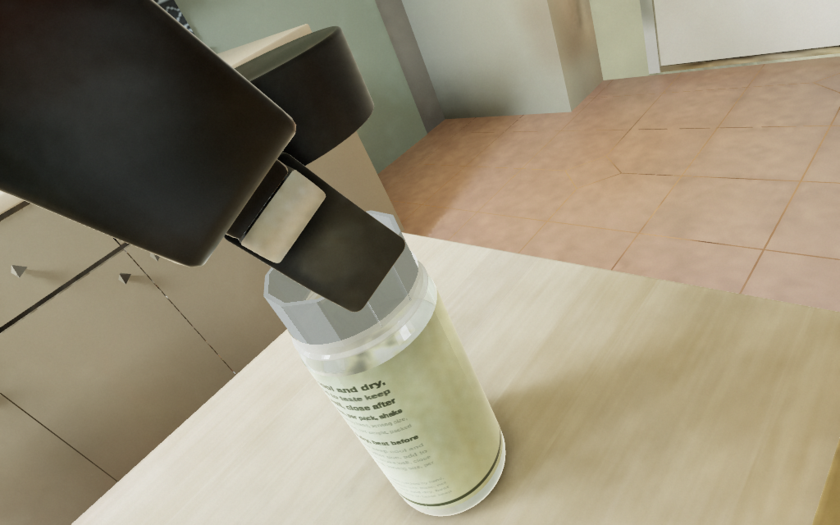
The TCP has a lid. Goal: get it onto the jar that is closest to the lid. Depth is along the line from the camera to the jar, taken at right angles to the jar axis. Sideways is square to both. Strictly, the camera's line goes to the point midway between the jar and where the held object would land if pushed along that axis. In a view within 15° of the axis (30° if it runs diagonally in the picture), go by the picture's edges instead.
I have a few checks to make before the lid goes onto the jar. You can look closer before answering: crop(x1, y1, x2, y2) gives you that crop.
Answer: crop(70, 20, 450, 400)
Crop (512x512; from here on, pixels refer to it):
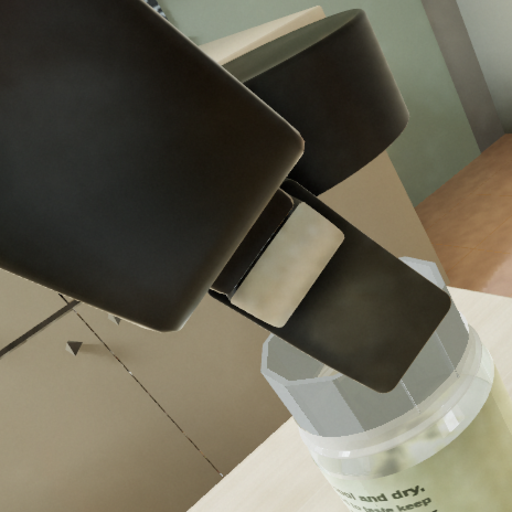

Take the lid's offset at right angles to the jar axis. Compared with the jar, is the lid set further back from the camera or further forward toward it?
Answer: Further back

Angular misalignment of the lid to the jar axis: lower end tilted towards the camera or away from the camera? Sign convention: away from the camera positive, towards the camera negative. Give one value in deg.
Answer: 0
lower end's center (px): (294, 170)
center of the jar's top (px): (350, 315)
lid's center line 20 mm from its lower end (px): (237, 68)
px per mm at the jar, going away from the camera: 2.1
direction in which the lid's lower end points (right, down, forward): [0.36, 0.77, 0.52]
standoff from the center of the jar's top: 31.5 mm
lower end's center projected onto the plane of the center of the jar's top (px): (368, 300)
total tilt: 0 degrees
